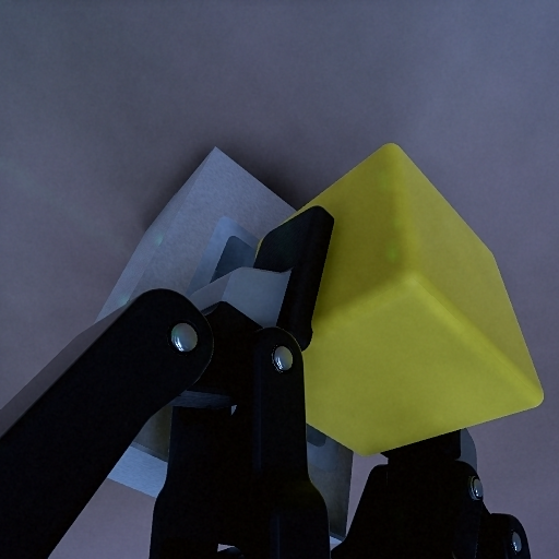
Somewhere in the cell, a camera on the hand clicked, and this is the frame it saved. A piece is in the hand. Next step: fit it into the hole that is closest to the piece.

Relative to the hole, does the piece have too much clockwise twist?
No.
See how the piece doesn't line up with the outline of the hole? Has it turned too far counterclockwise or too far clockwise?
counterclockwise
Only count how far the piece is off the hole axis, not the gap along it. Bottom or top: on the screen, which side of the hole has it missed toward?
bottom
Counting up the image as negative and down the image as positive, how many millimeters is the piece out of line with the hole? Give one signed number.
+7 mm
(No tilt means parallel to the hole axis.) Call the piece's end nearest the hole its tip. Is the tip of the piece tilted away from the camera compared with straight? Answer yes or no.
no
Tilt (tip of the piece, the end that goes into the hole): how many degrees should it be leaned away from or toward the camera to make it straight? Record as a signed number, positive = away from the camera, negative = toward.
8°
